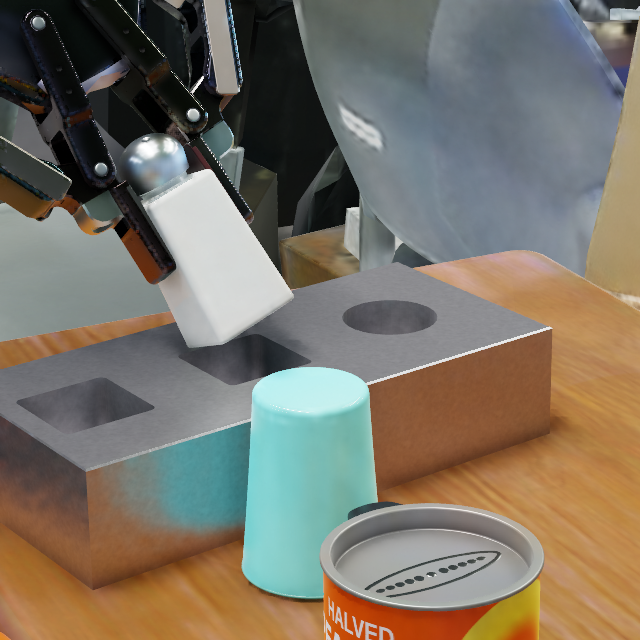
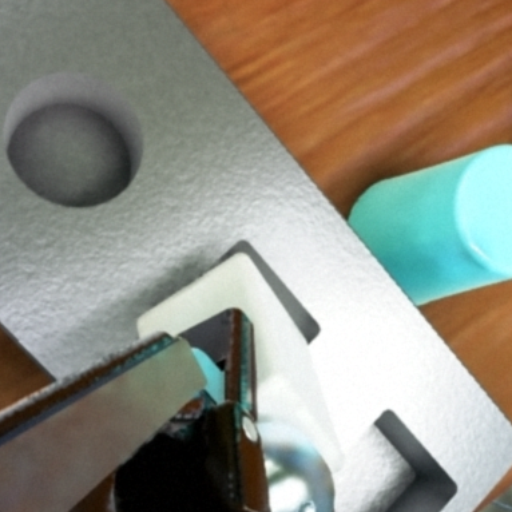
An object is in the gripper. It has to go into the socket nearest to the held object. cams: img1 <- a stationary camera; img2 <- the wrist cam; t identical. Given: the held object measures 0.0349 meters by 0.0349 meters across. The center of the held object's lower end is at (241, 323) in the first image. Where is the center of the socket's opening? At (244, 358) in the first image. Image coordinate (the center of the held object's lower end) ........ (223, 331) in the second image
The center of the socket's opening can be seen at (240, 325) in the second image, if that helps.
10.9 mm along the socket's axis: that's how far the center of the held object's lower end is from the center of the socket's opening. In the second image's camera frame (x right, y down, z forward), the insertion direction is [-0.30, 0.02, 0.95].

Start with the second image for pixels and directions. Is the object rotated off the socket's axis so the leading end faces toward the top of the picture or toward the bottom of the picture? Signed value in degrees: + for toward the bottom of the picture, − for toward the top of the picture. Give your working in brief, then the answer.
Leading end at (223, 331)
50 mm back along its center line: (252, 438)
If it were straight, that would be at (284, 326)
The difference has a component of 113.5 px toward the bottom of the picture
At about 4.76 px/mm, that's 113.5 / 4.76 = 23.8 mm
Its back end leans asin(23.8 / 50) = 28° that way, so its leading end points toward the top of the picture
Answer: -28
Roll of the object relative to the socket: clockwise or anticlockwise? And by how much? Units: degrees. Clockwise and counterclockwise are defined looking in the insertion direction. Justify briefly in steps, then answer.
Across its leading end, its midline runs from (170, 365) to (277, 297)
Matched to the socket, that would run from (173, 368) to (274, 293)
So it's rolled about 4° clockwise
Answer: 4° clockwise
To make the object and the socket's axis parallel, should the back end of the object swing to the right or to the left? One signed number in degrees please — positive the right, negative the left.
6
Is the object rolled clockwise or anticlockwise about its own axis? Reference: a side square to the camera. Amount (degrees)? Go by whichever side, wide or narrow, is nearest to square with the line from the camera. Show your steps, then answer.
Across its leading end, its midline runs from (170, 365) to (277, 297)
Square to the camera, that would run from (161, 348) to (284, 314)
So it's rolled about 19° anticlockwise
Answer: 19° anticlockwise
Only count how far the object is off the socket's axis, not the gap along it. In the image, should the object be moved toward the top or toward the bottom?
Top
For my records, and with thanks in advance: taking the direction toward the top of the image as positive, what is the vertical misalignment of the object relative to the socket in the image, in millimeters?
-1.9 mm
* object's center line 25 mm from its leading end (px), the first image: (209, 265)
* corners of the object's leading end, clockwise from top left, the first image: (187, 349), (258, 303), (297, 297), (223, 345)
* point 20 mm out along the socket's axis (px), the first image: (243, 308)
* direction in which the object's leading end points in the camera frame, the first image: [0.48, 0.86, 0.18]
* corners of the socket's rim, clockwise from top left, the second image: (150, 321), (243, 236), (324, 329), (237, 416)
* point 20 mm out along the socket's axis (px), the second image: (261, 323)
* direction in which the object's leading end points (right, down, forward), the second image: [-0.17, -0.46, 0.87]
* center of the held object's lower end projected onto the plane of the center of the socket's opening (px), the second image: (213, 332)
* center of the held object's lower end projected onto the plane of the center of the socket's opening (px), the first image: (242, 350)
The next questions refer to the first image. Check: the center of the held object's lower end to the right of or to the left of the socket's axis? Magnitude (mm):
0.7 mm left
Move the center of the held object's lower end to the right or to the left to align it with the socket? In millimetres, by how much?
0.7 mm right
